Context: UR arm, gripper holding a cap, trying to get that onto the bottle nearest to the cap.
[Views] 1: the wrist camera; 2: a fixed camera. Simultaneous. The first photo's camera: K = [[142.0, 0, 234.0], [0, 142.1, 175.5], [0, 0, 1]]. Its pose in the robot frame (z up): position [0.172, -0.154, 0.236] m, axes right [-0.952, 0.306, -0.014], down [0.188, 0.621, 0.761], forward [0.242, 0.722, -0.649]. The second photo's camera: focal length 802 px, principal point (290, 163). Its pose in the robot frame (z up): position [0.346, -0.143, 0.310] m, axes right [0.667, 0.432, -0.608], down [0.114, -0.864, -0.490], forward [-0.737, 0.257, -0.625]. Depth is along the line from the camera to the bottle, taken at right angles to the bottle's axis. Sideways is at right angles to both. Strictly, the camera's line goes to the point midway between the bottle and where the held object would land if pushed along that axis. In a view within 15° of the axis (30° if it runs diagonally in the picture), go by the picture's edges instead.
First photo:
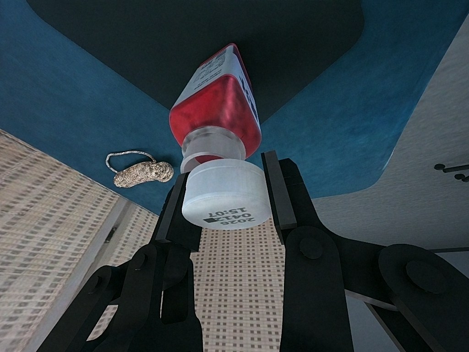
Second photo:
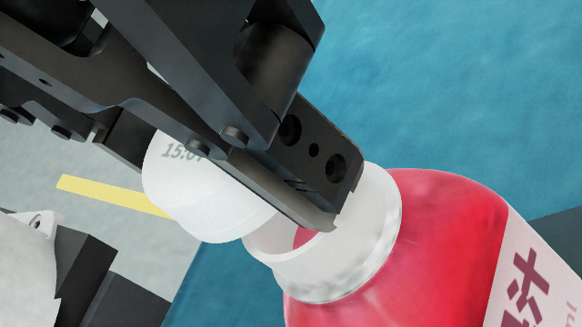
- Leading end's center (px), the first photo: (228, 185)
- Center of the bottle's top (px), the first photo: (211, 175)
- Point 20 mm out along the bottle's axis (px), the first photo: (206, 207)
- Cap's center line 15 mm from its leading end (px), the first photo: (227, 213)
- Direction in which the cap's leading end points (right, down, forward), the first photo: [-0.02, -0.80, 0.60]
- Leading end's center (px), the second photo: (246, 172)
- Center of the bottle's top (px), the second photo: (291, 198)
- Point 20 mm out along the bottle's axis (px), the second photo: (238, 157)
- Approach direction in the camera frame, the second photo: [0.61, 0.49, 0.63]
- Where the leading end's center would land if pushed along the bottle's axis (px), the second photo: (267, 188)
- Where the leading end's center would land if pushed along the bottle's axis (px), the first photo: (228, 173)
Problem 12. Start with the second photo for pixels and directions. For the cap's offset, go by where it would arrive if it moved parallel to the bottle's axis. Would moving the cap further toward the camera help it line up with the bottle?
Yes
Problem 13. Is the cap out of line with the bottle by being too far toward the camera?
No
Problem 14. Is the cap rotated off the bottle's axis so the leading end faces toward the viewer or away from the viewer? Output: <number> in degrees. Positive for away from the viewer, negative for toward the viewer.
-2
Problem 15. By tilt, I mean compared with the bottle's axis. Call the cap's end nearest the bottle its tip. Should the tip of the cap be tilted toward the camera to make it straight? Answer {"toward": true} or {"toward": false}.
{"toward": false}
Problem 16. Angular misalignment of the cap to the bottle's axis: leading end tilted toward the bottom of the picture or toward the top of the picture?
Down
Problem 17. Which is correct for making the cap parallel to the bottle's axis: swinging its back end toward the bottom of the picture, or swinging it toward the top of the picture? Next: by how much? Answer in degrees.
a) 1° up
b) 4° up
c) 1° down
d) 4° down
d
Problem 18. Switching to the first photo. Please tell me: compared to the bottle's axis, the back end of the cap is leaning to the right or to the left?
Right
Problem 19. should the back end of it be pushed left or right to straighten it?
left
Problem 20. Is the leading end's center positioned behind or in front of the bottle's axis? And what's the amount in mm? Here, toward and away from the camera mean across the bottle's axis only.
In front, 3 mm
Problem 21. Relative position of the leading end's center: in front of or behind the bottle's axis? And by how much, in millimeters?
In front, 3 mm
